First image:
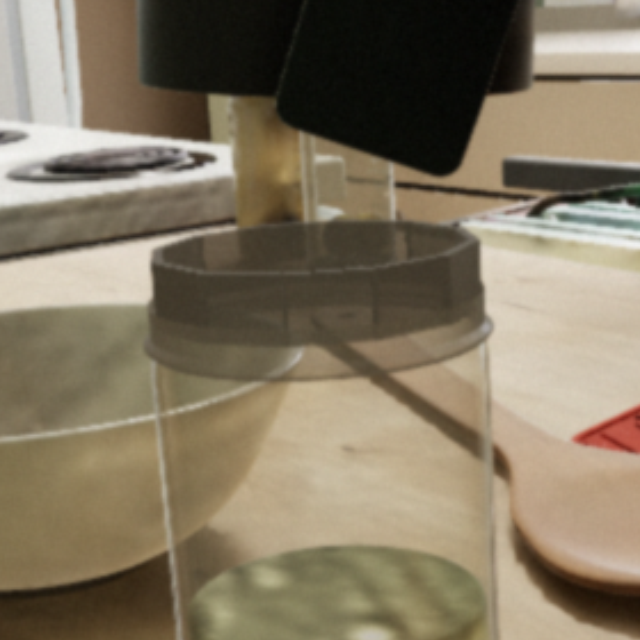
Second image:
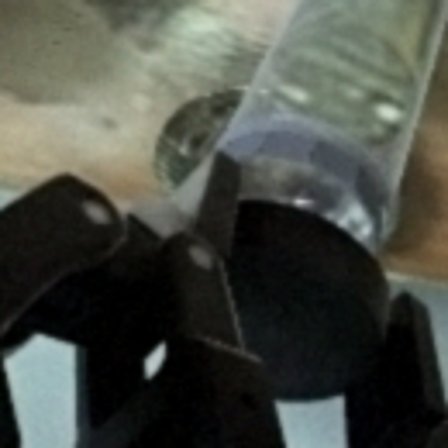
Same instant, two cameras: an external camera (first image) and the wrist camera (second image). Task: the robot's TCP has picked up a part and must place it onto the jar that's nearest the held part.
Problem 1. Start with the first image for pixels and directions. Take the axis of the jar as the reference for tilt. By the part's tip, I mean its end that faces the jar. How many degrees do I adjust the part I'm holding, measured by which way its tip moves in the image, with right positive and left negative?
4.0°
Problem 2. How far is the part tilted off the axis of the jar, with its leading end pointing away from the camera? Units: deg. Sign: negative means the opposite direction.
+0.5
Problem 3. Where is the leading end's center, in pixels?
x=336, y=83
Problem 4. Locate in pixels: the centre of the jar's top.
x=313, y=242
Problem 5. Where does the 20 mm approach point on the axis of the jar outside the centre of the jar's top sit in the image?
x=303, y=90
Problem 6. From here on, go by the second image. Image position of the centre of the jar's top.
x=287, y=222
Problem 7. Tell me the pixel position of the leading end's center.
x=275, y=284
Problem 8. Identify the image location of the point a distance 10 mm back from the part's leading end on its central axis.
x=264, y=320
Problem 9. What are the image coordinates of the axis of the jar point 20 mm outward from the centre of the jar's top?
x=262, y=287
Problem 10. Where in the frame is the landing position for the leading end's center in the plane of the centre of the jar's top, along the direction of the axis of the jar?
x=301, y=216
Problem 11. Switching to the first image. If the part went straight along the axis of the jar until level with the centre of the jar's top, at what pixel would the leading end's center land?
x=346, y=241
